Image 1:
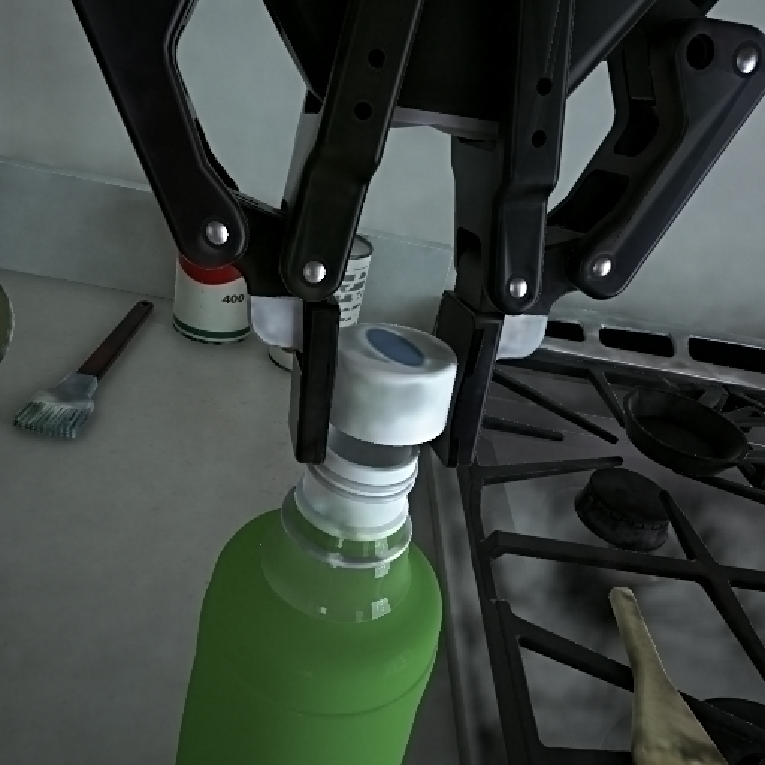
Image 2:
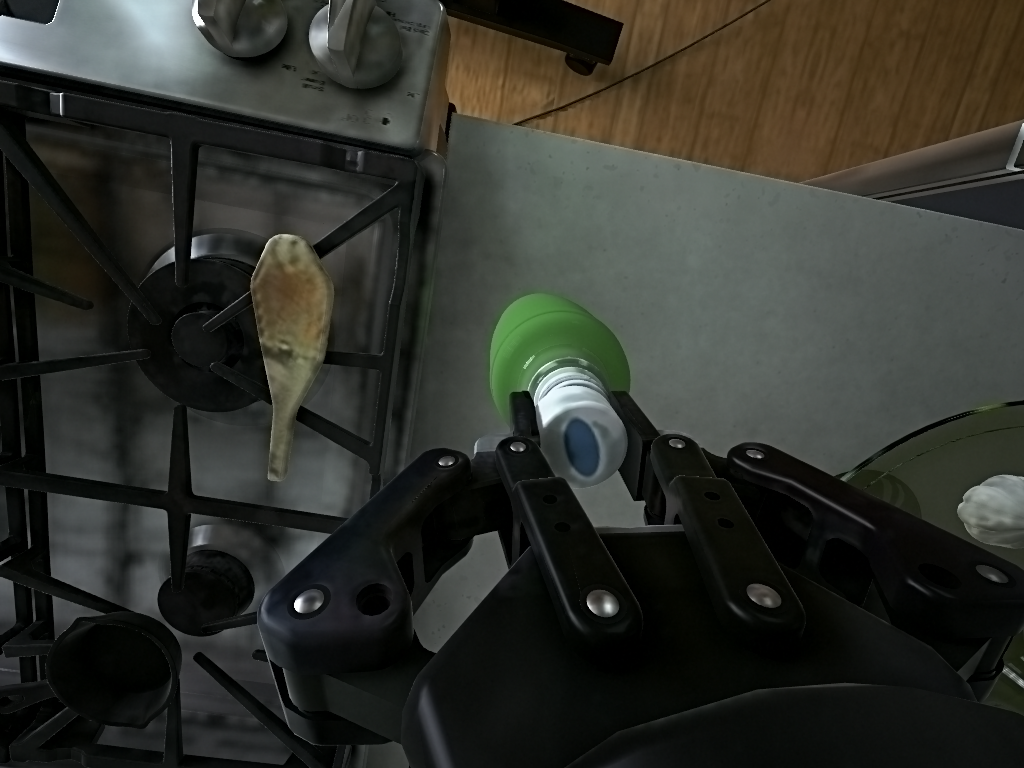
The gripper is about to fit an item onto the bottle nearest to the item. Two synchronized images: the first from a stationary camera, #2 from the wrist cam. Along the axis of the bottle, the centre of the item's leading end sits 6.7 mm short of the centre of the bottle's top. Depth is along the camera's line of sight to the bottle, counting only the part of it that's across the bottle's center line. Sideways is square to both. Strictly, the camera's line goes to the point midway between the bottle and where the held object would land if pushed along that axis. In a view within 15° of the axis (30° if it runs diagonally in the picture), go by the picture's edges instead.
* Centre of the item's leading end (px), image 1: [383, 411]
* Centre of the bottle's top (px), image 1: [367, 437]
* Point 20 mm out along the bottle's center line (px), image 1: [384, 365]
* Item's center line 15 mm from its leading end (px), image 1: [393, 354]
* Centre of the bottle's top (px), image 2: [577, 417]
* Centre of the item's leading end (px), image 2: [571, 427]
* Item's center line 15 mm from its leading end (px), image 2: [580, 445]
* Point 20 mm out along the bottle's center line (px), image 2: [586, 436]
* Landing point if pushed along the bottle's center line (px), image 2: [569, 421]
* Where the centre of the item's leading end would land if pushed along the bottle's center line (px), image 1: [377, 435]
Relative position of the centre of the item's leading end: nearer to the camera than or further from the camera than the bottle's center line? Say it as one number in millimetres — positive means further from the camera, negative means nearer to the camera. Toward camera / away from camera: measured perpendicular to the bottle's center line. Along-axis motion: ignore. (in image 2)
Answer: 0
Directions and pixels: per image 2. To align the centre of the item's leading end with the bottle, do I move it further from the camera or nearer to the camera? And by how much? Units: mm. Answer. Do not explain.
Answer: 0 mm
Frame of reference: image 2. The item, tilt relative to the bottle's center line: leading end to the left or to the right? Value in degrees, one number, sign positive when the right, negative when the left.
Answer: -1
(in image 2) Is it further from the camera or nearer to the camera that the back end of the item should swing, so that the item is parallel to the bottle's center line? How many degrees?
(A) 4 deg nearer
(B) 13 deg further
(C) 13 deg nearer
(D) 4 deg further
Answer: A
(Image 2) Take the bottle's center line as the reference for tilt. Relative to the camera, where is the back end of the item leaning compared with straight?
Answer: Away from the camera
